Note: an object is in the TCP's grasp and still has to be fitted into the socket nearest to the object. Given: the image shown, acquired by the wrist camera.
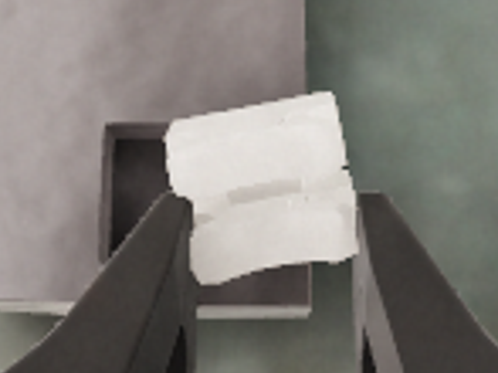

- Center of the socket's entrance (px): [182, 193]
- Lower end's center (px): [266, 173]
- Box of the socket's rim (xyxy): [98, 122, 266, 265]
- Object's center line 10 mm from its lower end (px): [263, 197]
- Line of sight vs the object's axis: 15°
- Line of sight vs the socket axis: 12°
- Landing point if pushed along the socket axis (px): [267, 185]
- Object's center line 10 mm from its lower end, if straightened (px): [265, 155]
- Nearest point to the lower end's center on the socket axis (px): [176, 182]
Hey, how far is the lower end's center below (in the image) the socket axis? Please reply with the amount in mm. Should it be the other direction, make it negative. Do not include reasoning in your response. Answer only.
-1.2
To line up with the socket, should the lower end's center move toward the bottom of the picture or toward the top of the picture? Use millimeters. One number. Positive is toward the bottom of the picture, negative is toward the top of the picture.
1.2
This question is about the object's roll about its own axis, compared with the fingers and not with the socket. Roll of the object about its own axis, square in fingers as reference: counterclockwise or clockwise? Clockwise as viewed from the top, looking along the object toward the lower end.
Counterclockwise
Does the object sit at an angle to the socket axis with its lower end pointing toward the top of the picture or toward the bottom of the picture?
Up
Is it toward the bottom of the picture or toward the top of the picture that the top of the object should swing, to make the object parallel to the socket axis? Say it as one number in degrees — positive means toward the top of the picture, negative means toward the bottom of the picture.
27
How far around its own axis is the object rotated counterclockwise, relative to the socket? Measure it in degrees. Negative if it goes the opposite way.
11
